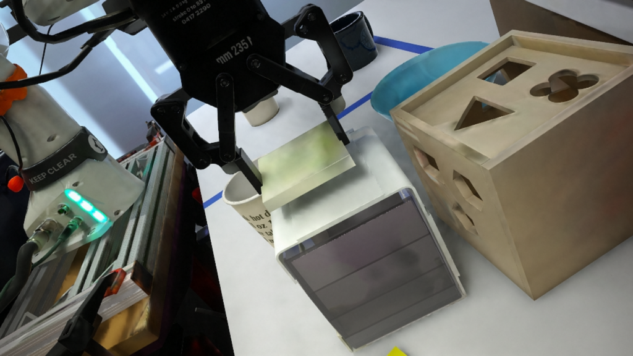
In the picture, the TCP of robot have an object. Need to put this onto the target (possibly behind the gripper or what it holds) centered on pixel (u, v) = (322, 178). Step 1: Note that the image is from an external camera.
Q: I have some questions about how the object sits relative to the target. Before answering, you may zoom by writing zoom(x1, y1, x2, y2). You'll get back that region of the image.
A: zoom(200, 90, 420, 310)
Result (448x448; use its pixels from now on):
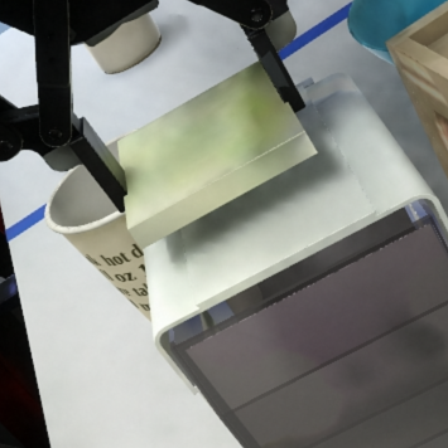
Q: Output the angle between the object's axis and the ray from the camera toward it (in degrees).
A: 63.6°
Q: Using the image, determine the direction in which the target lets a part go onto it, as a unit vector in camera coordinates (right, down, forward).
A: [0.46, 0.73, 0.50]
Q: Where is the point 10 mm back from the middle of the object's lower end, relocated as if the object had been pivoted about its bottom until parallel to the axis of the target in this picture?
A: [201, 137]
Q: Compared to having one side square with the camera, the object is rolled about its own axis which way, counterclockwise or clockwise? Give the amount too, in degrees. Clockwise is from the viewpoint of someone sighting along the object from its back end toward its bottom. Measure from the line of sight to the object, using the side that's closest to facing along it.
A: Clockwise, 6.6°
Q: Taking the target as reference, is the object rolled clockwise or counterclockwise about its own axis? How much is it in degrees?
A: Counterclockwise, 1.2°
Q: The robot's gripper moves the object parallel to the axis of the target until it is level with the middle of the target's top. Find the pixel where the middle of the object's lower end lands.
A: [230, 184]
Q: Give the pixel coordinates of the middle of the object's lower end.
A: [213, 156]
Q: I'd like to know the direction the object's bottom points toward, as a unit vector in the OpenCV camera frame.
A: [0.48, 0.74, 0.48]
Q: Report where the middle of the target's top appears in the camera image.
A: [250, 179]
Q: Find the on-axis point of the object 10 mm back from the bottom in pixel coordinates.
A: [201, 137]
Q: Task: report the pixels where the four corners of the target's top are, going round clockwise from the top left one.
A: [157, 157], [299, 78], [377, 210], [184, 312]
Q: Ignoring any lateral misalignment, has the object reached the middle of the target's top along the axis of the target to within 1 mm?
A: No
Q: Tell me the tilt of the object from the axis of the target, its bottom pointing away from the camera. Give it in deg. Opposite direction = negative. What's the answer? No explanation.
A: -1.4
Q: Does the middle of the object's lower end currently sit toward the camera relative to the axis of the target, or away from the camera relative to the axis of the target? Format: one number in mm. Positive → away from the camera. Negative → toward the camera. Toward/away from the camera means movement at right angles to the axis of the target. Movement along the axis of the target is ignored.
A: 5.5
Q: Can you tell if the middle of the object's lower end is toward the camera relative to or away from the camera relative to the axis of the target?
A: Away
